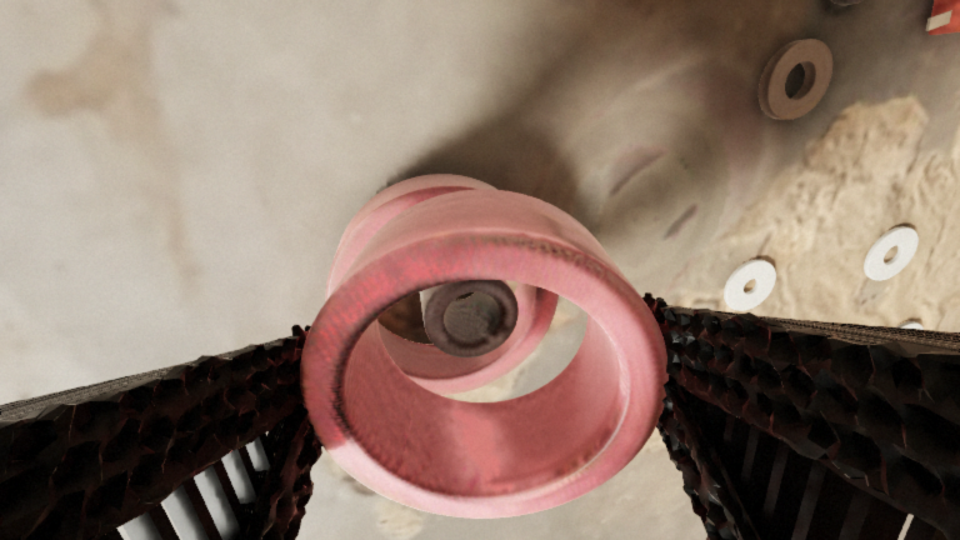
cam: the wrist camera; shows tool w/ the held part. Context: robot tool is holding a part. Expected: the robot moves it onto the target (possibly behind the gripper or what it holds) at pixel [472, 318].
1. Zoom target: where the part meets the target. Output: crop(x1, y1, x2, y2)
crop(320, 60, 710, 450)
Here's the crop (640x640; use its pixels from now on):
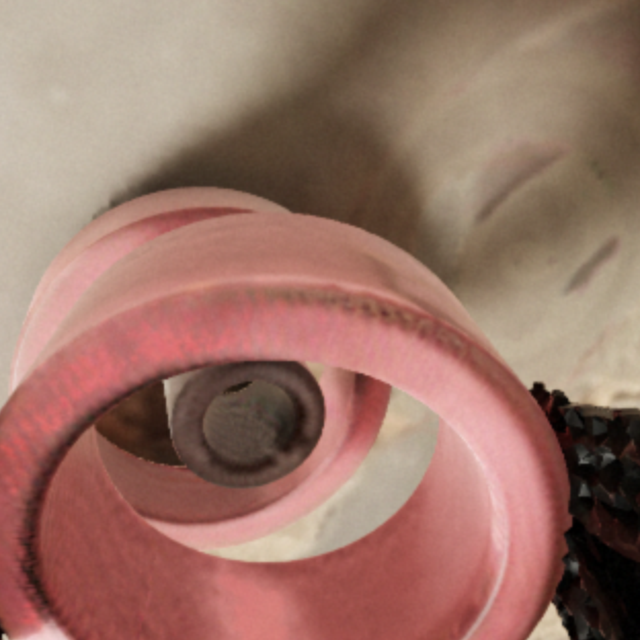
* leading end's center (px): [267, 430]
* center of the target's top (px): [251, 424]
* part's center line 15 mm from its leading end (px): [268, 491]
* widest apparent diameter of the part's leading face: 449 px
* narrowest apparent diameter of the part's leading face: 382 px
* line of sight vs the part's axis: 33°
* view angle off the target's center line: 33°
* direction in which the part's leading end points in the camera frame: [-0.01, -0.43, 0.90]
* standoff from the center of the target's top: 11.3 mm
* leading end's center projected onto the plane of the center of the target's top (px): [253, 396]
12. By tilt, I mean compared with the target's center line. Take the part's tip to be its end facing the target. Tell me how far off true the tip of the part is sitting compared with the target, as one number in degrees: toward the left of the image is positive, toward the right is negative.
-11°
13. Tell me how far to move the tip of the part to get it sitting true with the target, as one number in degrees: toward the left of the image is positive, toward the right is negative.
11°
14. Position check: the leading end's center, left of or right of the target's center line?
right
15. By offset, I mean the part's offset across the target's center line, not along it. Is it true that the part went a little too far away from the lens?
No
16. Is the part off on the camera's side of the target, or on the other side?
the camera's side
